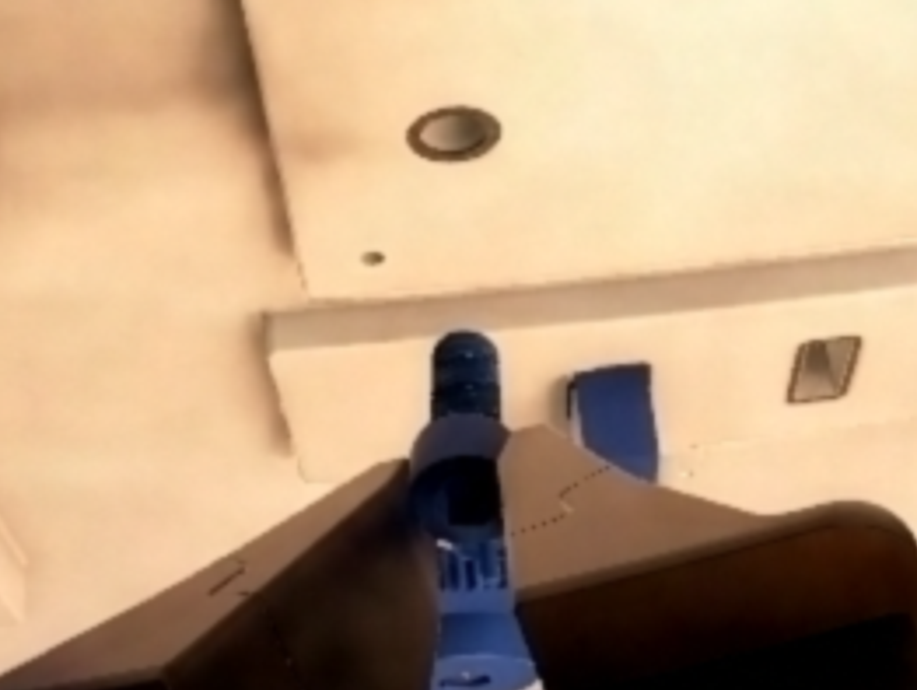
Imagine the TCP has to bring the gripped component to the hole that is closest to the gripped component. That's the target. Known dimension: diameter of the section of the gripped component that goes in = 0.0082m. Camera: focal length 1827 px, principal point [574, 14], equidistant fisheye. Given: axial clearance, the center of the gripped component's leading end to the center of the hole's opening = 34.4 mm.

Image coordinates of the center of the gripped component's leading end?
[464, 355]

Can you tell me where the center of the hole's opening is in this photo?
[454, 135]

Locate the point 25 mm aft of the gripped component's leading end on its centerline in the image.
[465, 484]

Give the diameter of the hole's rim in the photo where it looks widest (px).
67 px

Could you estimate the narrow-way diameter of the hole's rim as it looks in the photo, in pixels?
39 px

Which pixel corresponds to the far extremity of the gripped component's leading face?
[467, 383]

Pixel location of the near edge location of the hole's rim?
[452, 115]

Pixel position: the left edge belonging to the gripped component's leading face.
[430, 358]

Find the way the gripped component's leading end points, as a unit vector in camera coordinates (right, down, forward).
[-0.05, -0.40, 0.91]

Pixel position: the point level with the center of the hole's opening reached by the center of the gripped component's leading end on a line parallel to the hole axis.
[441, 125]

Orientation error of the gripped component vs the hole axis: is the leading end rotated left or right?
Right

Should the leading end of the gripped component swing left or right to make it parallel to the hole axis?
Left

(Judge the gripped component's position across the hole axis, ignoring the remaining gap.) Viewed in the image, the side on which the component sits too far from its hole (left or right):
Left

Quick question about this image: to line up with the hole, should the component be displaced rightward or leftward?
It should be displaced rightward.

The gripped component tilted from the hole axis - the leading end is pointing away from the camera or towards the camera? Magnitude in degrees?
Away, 27°

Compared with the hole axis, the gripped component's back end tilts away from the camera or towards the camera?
Towards

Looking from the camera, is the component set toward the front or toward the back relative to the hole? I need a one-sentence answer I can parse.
It is set toward the front.

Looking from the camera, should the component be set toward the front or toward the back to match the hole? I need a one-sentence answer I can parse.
It should be set toward the back.

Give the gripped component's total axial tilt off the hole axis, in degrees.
27°
